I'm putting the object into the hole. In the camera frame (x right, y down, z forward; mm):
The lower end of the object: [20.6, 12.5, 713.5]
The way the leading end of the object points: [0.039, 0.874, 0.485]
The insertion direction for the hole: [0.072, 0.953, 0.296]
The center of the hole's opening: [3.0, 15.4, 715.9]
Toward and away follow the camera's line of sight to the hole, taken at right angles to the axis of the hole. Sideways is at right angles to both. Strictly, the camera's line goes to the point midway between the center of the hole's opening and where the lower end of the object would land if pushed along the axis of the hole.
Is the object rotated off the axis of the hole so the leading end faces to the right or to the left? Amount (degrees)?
2° left
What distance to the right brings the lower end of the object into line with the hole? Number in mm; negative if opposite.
-17.9
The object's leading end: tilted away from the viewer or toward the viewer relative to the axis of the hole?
Away
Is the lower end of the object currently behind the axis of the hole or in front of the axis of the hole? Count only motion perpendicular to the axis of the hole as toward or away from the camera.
In front
